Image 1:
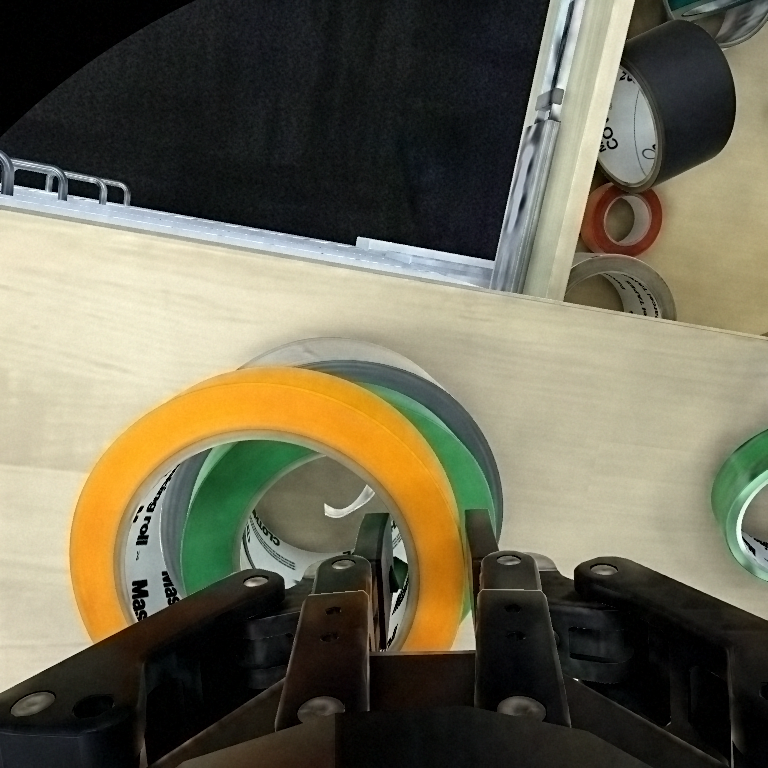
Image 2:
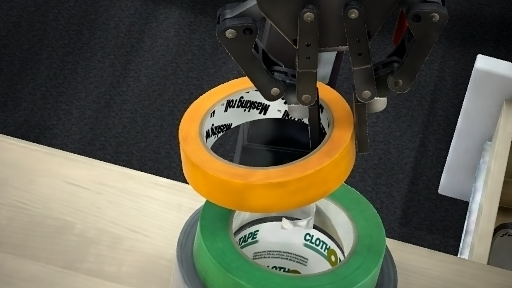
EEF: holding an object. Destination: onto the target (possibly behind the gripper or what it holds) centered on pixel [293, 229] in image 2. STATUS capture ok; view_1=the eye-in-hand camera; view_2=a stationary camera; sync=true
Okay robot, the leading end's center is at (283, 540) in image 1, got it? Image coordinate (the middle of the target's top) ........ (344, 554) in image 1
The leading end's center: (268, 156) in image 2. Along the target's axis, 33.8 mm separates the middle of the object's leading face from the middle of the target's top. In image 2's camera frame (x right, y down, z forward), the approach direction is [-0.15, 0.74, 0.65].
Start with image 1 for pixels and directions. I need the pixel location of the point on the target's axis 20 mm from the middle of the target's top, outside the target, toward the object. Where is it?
(351, 583)
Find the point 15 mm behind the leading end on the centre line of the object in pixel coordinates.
(272, 564)
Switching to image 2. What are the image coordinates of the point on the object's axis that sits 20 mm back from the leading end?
(266, 131)
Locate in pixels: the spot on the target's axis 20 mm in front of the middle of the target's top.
(298, 206)
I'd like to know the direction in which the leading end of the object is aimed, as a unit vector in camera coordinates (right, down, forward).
[0.08, 0.78, 0.62]
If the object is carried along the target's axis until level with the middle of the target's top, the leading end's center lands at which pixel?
(260, 197)
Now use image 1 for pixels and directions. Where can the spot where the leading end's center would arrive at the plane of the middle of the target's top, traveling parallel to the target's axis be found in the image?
(282, 494)
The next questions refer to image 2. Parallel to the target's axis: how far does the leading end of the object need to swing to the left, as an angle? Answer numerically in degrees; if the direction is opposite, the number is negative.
13
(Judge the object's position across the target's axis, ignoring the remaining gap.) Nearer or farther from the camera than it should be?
farther
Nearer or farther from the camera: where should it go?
nearer
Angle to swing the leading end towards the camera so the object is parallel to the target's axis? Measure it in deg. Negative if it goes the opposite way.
-1
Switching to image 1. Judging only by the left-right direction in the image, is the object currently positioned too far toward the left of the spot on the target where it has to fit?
Yes
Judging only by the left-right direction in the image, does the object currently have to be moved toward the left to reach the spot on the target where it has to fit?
No
